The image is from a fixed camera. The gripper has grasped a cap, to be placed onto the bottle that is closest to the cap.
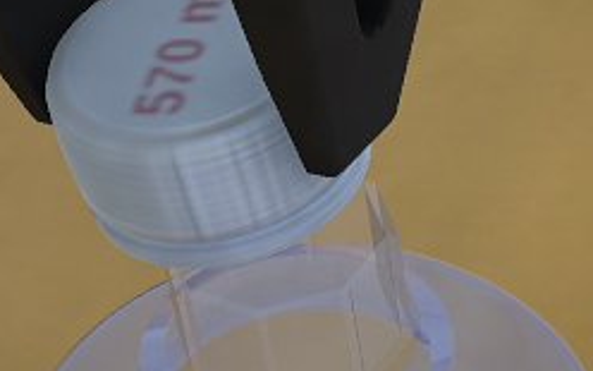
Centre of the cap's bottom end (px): (232, 171)
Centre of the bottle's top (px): (277, 236)
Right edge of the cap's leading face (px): (371, 134)
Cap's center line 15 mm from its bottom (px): (198, 68)
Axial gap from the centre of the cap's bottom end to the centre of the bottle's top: 10 mm
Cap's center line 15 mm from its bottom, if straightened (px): (211, 62)
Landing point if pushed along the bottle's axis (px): (245, 240)
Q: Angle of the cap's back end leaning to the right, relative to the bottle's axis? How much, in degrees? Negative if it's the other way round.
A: -6
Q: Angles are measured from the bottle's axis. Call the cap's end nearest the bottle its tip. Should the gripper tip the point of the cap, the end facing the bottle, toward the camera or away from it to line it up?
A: Toward the camera
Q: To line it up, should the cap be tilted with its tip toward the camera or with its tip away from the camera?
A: Tilt it 2° with its tip toward the camera.
